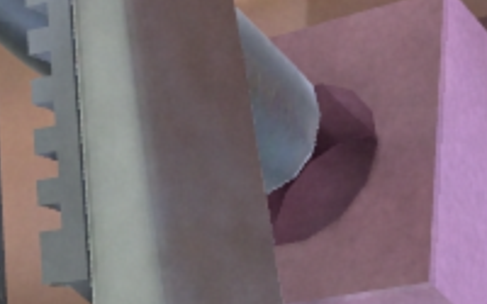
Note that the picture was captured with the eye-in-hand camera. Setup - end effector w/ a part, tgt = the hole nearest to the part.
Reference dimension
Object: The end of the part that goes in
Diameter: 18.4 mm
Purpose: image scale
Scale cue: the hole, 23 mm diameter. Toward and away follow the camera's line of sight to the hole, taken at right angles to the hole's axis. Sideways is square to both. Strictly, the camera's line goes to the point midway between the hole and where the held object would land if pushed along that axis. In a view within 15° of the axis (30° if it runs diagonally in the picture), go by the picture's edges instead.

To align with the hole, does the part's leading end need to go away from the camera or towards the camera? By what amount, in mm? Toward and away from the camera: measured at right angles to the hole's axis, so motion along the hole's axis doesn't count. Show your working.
Leading end at (260, 135), hole at (295, 162)
Gap along the axis ≈ 7.9 mm
Pushed straight in, it lands at (295, 167)
Its miss has a component of 3.1 px towards the camera
Scale that way ≈ 5.79 px/mm
Offset = 3.1 / 5.79 = 0.5 mm
So: 0.5 mm away

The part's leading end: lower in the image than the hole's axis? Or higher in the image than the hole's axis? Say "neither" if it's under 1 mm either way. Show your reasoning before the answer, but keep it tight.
Leading end at (260, 135), hole at (295, 162)
Gap along the axis ≈ 7.9 mm
Pushed straight in, it lands at (295, 167)
Its miss has a component of 3.4 px down in the image
Scale that way ≈ 8.11 px/mm
Offset = 3.4 / 8.11 = 0.4 mm
So: neither

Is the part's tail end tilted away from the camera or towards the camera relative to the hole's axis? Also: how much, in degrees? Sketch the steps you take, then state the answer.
If it were straight, the part would be seen about 47° from end-on
It's seen about 32° from end-on
Its tail end leans 47 - 32 = 15° towards the camera, so its leading end points away from the camera
So: 15 degrees towards

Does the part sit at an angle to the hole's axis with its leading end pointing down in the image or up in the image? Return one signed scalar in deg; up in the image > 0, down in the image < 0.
2
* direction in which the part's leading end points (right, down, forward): [0.52, 0.42, 0.74]
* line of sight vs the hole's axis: 46 degrees
